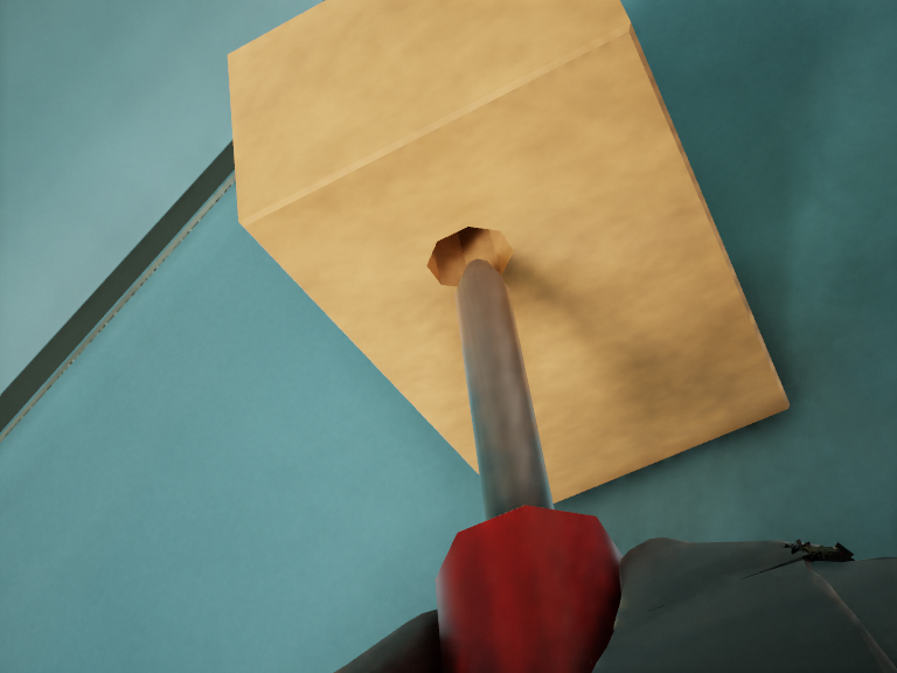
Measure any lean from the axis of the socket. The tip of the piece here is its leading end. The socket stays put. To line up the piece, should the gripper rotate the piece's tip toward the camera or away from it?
Rotate the tip 11.0° toward the camera.
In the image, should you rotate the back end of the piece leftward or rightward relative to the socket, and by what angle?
Rightward, 3.1°
